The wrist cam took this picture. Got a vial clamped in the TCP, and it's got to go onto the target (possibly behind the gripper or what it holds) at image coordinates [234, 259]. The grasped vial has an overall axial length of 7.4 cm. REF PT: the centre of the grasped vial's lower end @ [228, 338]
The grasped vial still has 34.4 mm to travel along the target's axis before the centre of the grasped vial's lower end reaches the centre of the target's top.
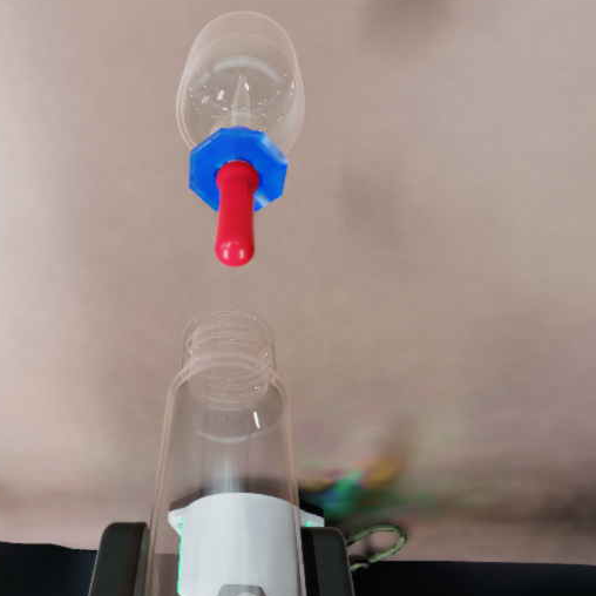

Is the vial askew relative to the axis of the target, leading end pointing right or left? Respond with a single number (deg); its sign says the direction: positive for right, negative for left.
-1.4
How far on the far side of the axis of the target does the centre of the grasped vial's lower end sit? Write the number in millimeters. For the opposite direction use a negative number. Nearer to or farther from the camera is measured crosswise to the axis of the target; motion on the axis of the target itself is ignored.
-6.2
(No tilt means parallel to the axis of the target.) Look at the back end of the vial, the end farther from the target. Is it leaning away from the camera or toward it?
Toward it
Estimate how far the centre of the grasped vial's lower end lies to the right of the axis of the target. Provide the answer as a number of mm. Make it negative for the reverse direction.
-0.4
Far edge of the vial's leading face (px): [227, 369]
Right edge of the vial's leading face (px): [275, 340]
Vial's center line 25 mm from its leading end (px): [227, 427]
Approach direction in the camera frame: [0.07, -0.65, 0.75]
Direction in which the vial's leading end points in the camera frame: [0.04, -0.56, 0.83]
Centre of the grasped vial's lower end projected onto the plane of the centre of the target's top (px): [233, 245]
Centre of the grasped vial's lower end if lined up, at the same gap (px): [229, 353]
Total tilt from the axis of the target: 6.8 deg
